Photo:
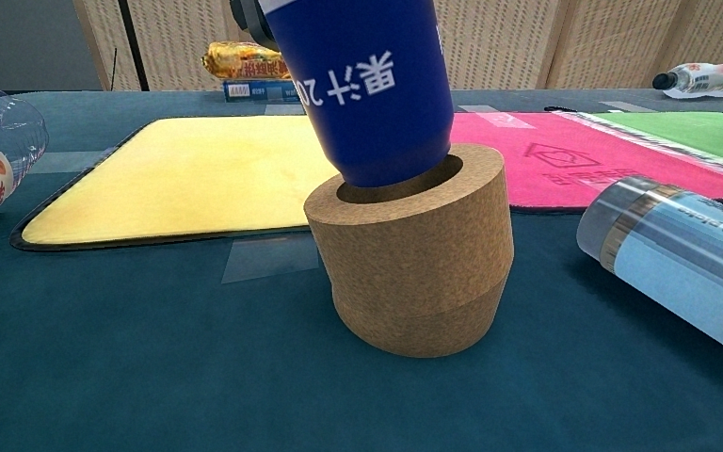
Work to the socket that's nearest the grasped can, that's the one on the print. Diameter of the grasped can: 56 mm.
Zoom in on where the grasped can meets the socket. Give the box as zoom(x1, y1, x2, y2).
zoom(250, 0, 540, 290)
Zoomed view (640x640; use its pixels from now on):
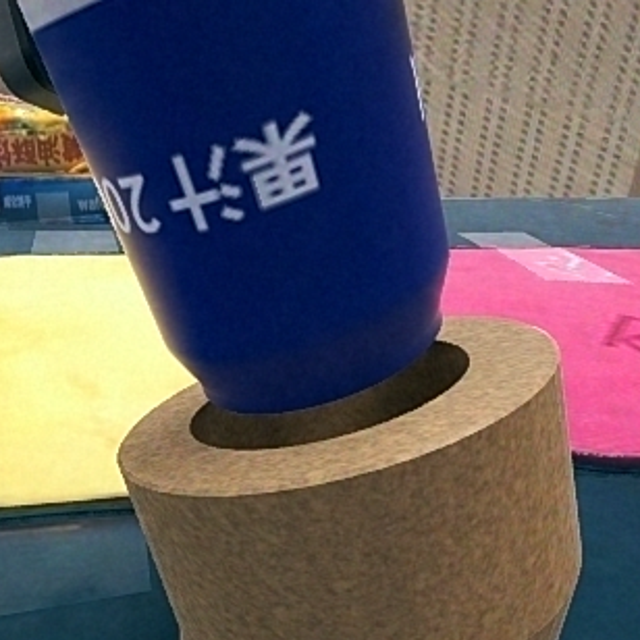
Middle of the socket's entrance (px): (324, 388)
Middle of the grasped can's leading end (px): (317, 346)
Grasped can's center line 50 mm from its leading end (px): (234, 75)
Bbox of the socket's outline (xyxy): [189, 338, 468, 450]
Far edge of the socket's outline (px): (315, 352)
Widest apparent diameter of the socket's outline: 289 px
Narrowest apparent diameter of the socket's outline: 87 px
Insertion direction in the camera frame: [0.27, 0.87, 0.40]
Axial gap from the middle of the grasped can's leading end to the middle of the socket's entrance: 8.0 mm
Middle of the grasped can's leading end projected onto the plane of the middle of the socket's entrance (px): (326, 383)
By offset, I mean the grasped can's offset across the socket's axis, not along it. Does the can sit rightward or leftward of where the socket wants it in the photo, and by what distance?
Rightward, 0.7 mm
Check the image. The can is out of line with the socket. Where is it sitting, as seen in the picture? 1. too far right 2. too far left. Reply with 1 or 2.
1
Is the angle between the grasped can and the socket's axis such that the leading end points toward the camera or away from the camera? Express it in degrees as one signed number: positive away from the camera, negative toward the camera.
9.4
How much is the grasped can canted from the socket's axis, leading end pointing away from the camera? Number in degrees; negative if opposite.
9.4
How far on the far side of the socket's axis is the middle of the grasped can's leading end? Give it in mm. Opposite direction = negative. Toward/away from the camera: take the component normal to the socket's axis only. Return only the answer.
2.5
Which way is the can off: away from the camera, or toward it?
away
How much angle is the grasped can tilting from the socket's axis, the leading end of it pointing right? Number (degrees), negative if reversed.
3.1
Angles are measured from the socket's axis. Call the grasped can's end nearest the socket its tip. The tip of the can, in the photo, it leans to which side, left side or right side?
right
